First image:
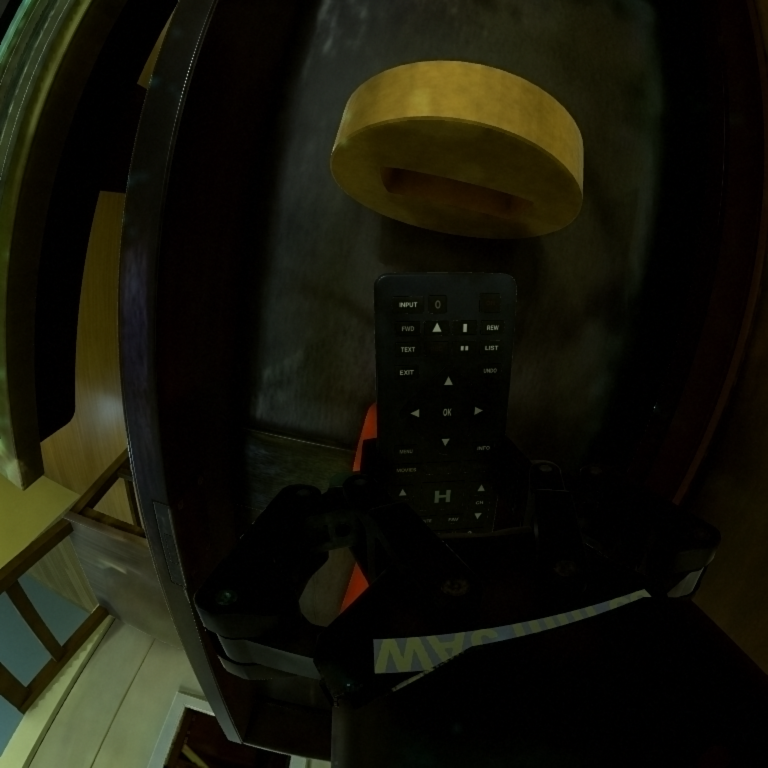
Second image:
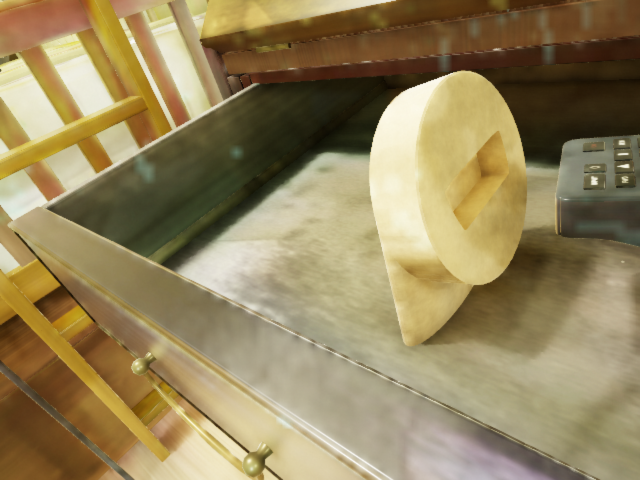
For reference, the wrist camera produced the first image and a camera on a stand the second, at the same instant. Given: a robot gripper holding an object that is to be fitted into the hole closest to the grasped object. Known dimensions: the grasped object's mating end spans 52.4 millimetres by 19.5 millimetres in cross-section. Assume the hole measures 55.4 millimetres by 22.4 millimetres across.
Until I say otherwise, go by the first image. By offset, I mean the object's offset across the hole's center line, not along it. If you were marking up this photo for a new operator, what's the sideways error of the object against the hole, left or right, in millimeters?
Right, 0.9 mm
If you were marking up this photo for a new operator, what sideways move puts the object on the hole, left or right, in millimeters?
Left, 0.9 mm
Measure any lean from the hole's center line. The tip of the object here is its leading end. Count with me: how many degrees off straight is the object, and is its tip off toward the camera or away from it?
13 degrees, toward the camera.
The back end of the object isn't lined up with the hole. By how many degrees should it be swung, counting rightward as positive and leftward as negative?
-10°
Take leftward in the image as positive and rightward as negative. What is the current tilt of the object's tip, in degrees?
10°
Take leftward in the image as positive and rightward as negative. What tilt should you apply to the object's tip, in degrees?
-10°
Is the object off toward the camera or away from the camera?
away from the camera
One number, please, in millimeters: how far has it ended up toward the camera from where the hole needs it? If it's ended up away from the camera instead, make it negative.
-9.2 mm
